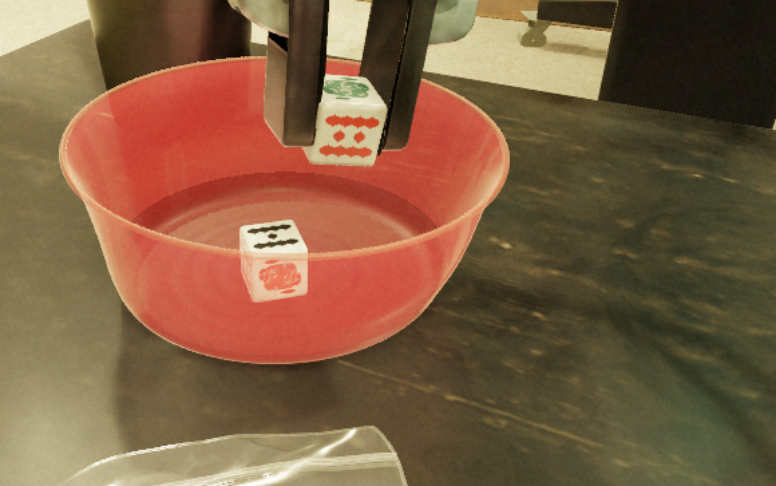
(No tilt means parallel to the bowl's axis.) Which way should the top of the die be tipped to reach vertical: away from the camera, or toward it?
away
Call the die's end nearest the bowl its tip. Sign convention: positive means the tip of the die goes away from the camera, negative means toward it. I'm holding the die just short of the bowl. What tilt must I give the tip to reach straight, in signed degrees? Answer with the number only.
-2
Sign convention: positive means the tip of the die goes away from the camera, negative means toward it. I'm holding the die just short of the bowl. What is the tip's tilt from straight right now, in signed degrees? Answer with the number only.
2
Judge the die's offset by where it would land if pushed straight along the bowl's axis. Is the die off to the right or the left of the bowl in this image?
The right
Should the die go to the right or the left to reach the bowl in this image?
The left
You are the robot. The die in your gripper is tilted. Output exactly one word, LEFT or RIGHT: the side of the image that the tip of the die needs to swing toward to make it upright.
RIGHT
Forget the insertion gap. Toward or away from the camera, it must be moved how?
Away from the camera
